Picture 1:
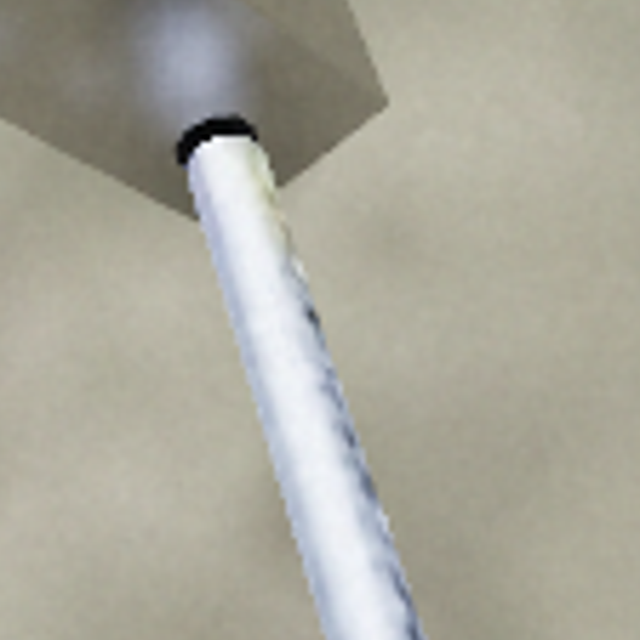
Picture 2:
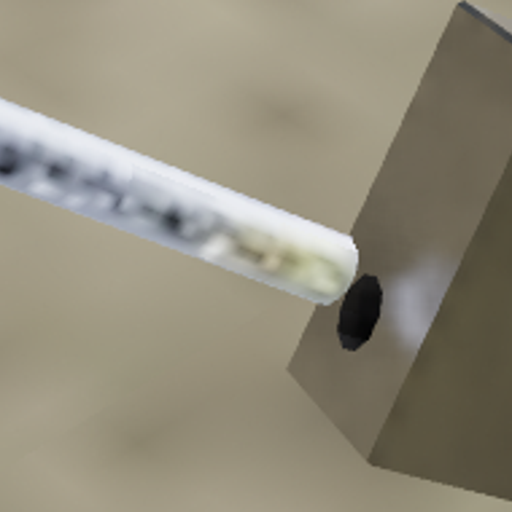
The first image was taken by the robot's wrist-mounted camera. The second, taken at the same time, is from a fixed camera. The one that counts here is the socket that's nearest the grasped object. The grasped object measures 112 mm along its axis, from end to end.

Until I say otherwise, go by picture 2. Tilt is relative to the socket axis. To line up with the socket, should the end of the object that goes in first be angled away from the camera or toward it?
toward

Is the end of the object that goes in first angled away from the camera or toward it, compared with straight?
away

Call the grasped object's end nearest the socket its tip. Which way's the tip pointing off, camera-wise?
Away from the camera.

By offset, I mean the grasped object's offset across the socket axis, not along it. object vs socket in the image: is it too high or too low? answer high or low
high

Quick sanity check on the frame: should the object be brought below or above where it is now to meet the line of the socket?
Below

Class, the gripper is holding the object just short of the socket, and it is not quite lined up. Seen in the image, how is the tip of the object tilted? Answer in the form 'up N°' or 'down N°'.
down 3°

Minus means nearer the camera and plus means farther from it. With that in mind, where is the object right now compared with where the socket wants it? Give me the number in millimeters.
-3 mm

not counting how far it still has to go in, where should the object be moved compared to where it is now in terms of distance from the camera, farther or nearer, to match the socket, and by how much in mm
farther, 3 mm

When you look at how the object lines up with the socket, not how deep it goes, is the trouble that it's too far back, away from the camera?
No
